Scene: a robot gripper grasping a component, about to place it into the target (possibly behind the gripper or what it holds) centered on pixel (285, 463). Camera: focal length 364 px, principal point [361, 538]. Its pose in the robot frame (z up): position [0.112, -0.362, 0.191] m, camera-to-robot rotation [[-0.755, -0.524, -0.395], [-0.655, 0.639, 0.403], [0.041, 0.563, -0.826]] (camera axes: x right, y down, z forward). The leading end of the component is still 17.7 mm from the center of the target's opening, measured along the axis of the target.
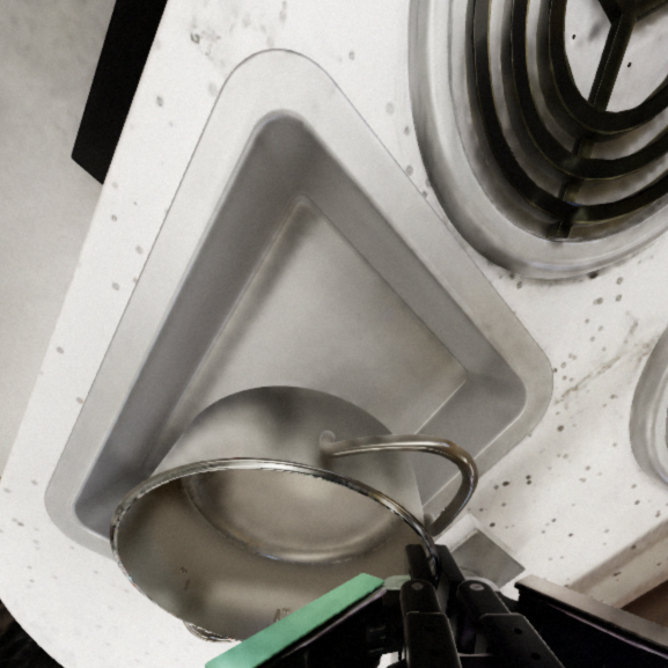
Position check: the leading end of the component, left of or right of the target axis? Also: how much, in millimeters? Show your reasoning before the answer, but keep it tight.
Leading end at [301, 486], target at [285, 463]
Gap along the axis ≈ 17.7 mm
Pushed straight in, it lands at [304, 472]
Its miss has a component of 21.2 px right
Scale that way ≈ 1.83 px/mm
Offset = 21.2 / 1.83 = 11.6 mm
Answer: Right, 11.6 mm
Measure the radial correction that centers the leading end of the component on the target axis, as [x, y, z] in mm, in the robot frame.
[11.4, 2.7, 0.0]
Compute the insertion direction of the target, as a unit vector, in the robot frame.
[0.00, 0.00, -1.00]
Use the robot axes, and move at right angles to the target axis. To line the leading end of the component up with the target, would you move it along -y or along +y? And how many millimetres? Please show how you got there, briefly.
Move right ≈ -11.6 mm, along [-0.93, -0.37, 0.00]
Move farther from the camera ≈ -1.7 mm, along [-0.37, 0.93, 0.00]
y: -11.6 × -0.37 + -1.7 × 0.93 = 2.7 mm
Answer: +y, 2.7 mm
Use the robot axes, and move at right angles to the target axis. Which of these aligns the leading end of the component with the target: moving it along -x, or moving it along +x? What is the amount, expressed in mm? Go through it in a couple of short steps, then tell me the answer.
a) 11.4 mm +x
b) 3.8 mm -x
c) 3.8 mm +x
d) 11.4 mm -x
Move right ≈ -11.6 mm, along [-0.93, -0.37, 0.00]
Move farther from the camera ≈ -1.7 mm, along [-0.37, 0.93, 0.00]
x: -11.6 × -0.93 + -1.7 × -0.37 = 11.4 mm
Answer: a
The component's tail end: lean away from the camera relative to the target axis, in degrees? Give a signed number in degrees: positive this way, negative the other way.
16
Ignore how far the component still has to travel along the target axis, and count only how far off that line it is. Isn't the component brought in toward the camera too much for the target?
No
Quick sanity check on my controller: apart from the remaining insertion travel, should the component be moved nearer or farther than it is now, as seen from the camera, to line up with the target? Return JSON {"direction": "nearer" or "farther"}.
{"direction": "nearer"}
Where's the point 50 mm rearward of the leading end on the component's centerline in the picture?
[288, 563]
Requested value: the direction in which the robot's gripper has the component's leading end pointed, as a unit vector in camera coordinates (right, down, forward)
[0.02, -0.77, 0.64]
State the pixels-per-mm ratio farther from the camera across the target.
1.7
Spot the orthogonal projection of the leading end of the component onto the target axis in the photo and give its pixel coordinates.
[280, 476]
